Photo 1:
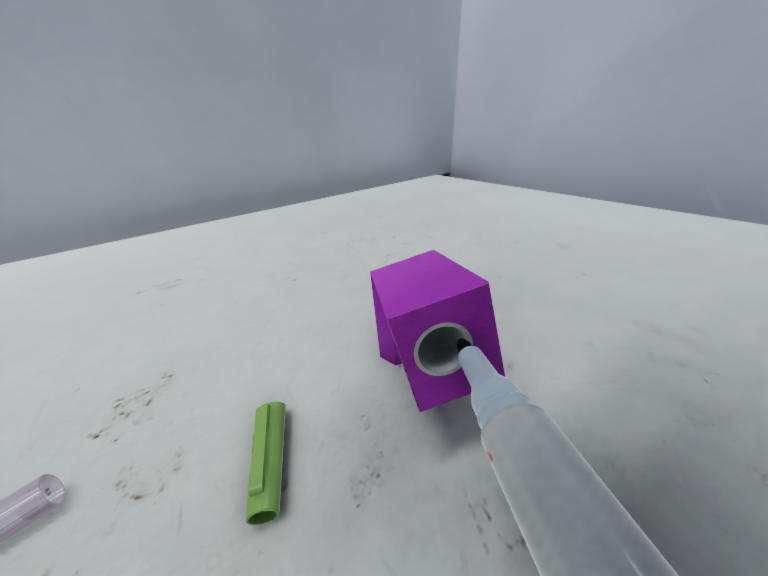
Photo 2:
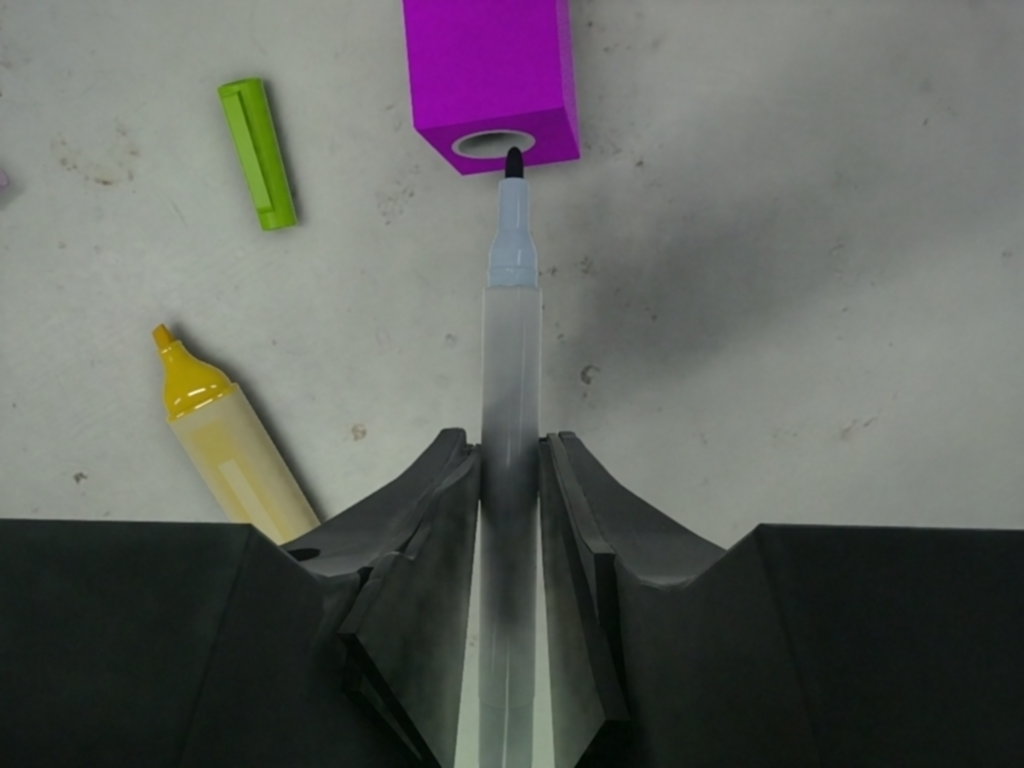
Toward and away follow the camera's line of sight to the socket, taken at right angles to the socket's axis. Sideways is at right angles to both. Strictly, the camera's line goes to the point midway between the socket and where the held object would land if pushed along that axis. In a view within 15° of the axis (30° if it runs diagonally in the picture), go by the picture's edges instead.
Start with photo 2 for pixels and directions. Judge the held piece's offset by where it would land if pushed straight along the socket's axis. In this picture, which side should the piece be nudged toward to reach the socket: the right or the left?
It should be nudged toward the left.
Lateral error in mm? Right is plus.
4.6 mm
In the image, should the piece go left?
Yes
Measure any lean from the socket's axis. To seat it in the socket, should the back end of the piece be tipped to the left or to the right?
right
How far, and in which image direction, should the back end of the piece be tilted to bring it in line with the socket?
5.7° to the right
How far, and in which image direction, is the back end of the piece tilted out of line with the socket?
5.7° to the left
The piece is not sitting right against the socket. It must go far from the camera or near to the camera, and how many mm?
Far from the camera, by 3.5 mm.
